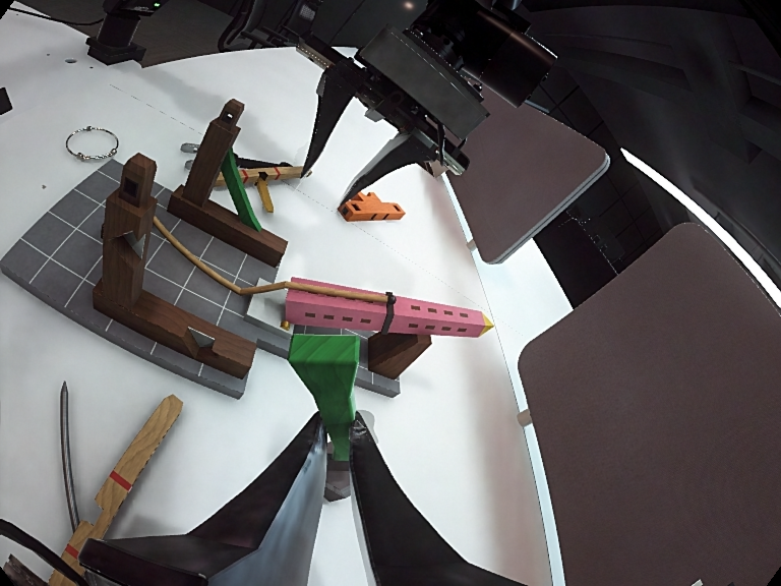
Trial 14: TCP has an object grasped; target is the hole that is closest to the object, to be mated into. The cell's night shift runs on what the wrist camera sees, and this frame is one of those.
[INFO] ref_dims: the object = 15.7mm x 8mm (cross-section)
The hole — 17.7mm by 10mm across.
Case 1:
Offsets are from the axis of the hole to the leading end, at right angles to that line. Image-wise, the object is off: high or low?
Low
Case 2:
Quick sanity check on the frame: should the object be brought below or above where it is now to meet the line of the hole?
Above
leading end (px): (350, 452)
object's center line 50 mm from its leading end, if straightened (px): (339, 408)
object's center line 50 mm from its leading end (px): (338, 410)
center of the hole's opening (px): (340, 462)
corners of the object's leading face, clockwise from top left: (333, 443), (368, 444), (368, 461), (332, 460)
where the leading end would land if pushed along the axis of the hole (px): (354, 469)
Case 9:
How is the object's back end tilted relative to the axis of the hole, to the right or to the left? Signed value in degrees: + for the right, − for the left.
0
